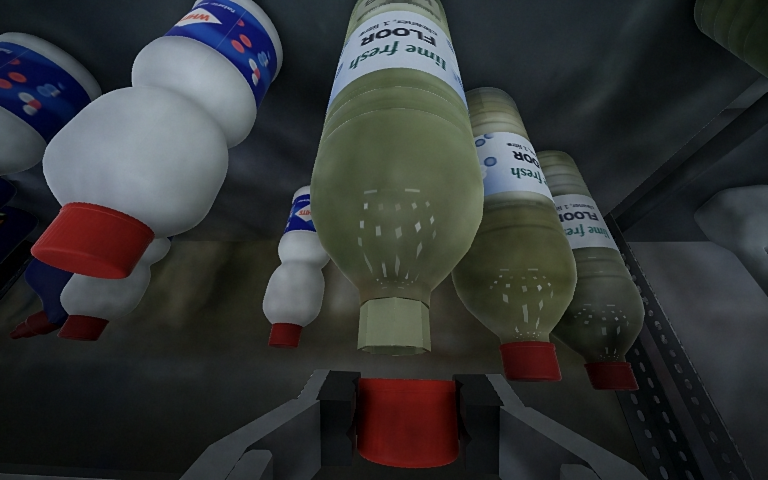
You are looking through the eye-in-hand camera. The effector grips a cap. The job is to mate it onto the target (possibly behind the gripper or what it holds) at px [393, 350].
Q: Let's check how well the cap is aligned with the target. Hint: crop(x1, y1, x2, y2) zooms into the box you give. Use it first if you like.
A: crop(280, 290, 470, 480)
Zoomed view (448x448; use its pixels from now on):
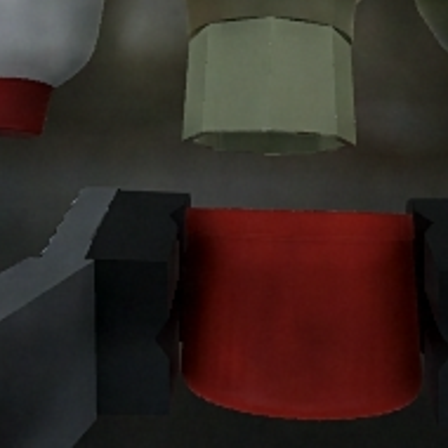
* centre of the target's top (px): [267, 143]
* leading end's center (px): [297, 210]
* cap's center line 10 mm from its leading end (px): [298, 298]
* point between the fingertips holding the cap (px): [297, 237]
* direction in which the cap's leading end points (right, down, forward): [0.02, -0.88, 0.47]
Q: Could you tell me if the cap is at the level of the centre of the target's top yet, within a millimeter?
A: no
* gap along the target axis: 9 mm
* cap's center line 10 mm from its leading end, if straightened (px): [298, 298]
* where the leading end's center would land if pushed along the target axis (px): [296, 142]
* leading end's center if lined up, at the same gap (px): [266, 210]
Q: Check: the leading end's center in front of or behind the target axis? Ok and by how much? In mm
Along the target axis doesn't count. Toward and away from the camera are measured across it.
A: Hard to tell from this view: somewhere between 6 mm in front and 4 mm behind. I'd look again from closer, or from another side.
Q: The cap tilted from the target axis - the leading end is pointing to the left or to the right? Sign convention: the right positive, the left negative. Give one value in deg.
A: 0
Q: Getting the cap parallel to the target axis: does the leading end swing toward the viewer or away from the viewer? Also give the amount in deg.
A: 3° away
